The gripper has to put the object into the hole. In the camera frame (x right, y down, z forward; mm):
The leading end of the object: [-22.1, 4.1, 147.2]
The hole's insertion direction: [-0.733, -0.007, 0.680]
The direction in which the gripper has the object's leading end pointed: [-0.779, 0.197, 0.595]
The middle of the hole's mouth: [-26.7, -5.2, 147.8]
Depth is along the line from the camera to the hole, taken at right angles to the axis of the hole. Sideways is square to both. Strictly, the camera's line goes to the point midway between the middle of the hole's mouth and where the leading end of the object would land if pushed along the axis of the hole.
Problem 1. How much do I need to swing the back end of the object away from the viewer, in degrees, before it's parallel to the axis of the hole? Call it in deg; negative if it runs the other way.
-5
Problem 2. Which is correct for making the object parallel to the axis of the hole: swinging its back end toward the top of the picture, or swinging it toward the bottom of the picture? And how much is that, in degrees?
12° down
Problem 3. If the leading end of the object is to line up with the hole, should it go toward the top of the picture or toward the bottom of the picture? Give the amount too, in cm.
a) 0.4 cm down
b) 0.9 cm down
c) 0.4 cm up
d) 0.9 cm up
d
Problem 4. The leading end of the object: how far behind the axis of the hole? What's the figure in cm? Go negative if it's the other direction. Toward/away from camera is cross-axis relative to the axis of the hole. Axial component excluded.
0.3
